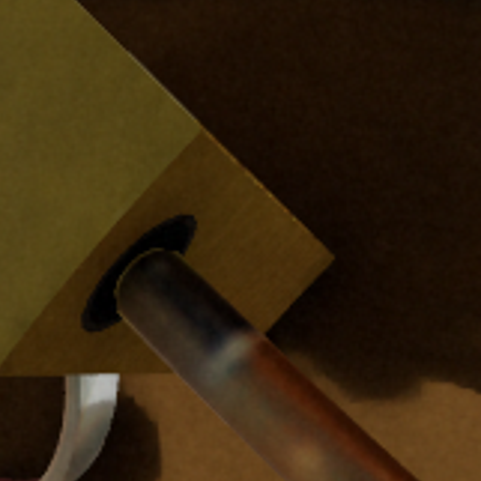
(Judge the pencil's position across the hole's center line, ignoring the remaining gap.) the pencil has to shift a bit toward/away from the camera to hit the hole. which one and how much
away, 4.8 mm

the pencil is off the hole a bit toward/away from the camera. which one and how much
toward, 4.8 mm

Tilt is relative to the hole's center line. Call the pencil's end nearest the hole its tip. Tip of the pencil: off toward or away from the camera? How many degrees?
Away, 9.0°

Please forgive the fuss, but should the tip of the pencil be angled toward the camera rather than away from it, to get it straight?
Yes
